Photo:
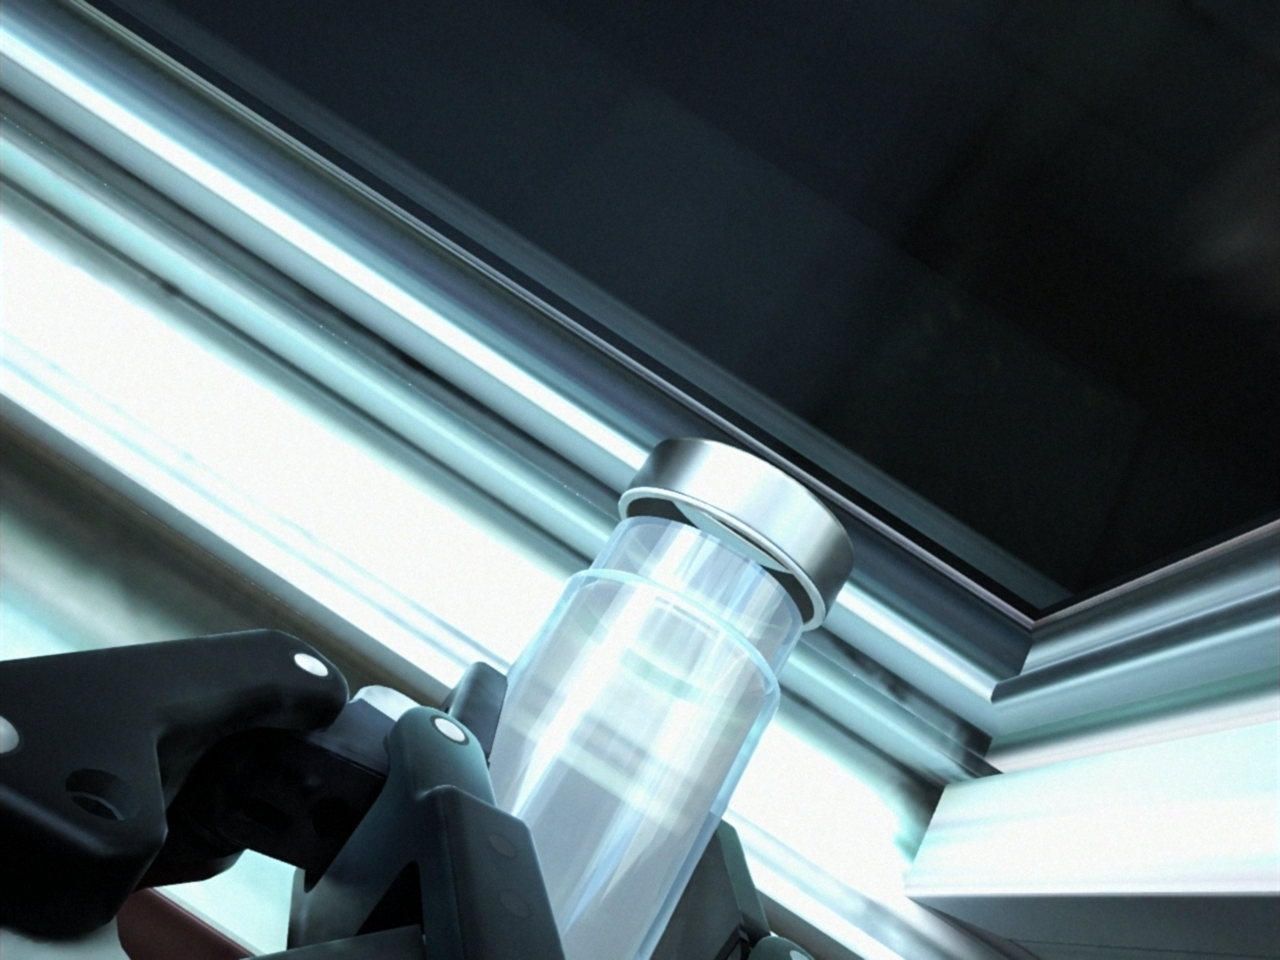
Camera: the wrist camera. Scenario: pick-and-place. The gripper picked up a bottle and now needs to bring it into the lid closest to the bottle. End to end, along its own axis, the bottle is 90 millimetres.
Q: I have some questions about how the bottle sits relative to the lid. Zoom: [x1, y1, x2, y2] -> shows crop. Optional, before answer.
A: [430, 340, 1050, 960]
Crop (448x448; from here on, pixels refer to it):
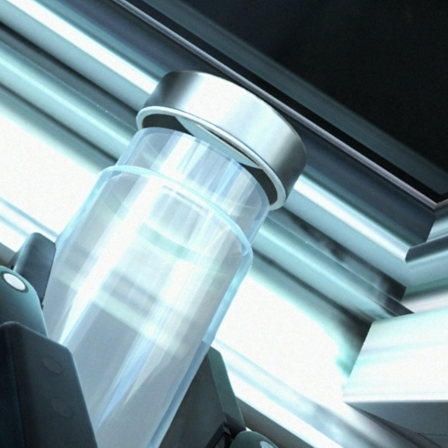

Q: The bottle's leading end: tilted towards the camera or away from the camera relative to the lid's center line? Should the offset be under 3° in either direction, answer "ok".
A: Away

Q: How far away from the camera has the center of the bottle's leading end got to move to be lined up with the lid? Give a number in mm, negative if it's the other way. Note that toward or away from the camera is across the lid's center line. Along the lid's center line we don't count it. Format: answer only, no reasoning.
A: 5

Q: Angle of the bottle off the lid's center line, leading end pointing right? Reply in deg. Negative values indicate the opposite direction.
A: -1

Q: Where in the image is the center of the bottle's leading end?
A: [199, 175]

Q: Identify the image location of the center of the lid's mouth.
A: [207, 161]

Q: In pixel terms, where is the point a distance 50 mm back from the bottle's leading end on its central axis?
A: [96, 355]

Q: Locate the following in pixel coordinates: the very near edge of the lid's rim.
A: [223, 136]

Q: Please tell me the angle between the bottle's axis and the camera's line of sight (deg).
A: 67°

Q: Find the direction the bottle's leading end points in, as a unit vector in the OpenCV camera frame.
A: [0.48, -0.76, 0.44]

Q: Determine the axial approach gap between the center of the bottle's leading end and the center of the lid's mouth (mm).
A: 6 mm

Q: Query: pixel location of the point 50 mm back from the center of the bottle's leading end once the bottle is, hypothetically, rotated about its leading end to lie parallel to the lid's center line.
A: [91, 353]

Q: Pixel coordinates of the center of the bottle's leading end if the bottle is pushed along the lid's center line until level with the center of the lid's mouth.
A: [211, 155]
